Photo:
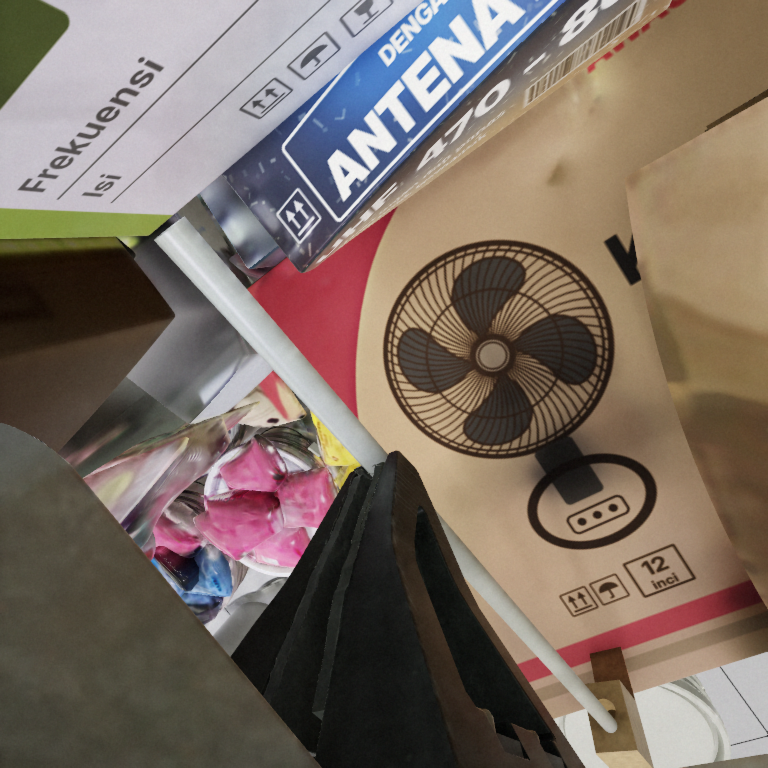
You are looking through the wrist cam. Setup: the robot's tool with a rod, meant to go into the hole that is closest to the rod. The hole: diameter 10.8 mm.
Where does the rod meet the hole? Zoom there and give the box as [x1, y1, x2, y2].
[570, 658, 680, 768]
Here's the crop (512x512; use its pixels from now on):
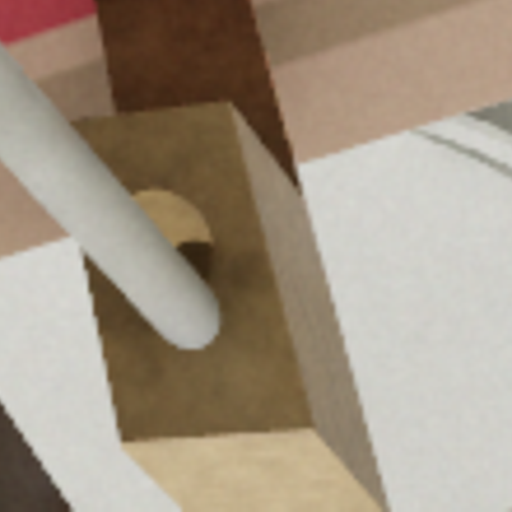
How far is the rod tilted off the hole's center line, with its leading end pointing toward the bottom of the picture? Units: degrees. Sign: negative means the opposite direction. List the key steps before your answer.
Leading end at (184, 309)
50 mm back along its center line: (41, 148)
If it were straight, that would be at (22, 123)
The difference has a component of 28.7 px toward the bottom of the picture
At about 11.5 px/mm, that's 28.7 / 11.5 = 2.5 mm
Its rear end leans asin(2.5 / 50) = 3° that way, so its leading end points toward the top of the picture
Final answer: -3
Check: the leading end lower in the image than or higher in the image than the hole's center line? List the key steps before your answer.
Leading end at (184, 309), hole at (162, 243)
Gap along the axis ≈ 1.4 mm
Pushed straight in, it lands at (188, 314)
Its miss has a component of 74.8 px toward the bottom of the picture
Scale that way ≈ 10.81 px/mm
Offset = 74.8 / 10.81 = 6.9 mm
Final answer: Lower
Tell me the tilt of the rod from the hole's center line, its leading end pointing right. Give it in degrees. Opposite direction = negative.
-1
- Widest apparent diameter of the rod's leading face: 83 px
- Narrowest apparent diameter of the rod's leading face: 66 px
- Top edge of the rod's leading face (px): (170, 270)
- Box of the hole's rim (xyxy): [112, 189, 213, 300]
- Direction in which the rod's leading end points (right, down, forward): [0.52, 0.68, 0.51]
